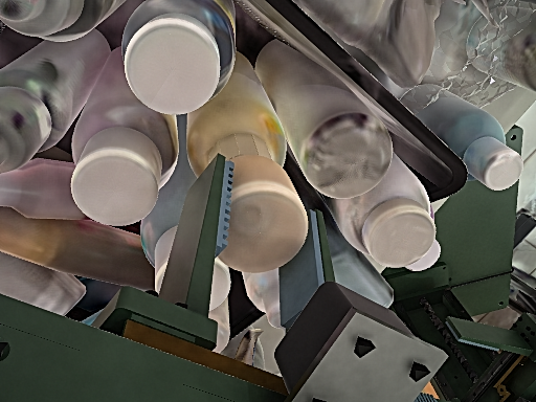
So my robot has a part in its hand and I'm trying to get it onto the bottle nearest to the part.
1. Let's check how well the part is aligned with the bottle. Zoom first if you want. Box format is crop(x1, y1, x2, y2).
crop(160, 140, 320, 300)
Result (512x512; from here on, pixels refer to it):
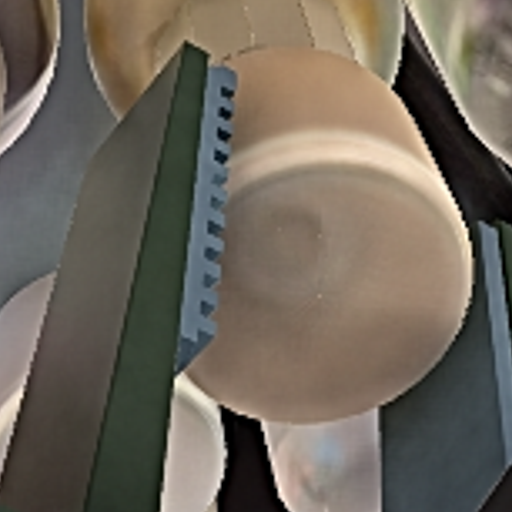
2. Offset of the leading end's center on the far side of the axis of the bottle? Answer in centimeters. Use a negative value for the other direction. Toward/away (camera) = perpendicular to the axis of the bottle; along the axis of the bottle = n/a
-0.33
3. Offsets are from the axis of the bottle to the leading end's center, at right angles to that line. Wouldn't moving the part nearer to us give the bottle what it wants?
No
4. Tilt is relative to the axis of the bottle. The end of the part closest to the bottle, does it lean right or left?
It leans left.
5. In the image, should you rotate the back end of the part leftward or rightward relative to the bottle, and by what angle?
Leftward, 3°
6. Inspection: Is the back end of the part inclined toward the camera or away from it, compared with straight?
The back end is inclined 2° toward the camera.
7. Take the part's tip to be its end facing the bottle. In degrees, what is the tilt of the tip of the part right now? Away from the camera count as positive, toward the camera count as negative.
+2°
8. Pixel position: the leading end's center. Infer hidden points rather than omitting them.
[281, 181]
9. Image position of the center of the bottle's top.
[274, 149]
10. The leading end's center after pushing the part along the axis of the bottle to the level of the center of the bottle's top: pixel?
[270, 129]
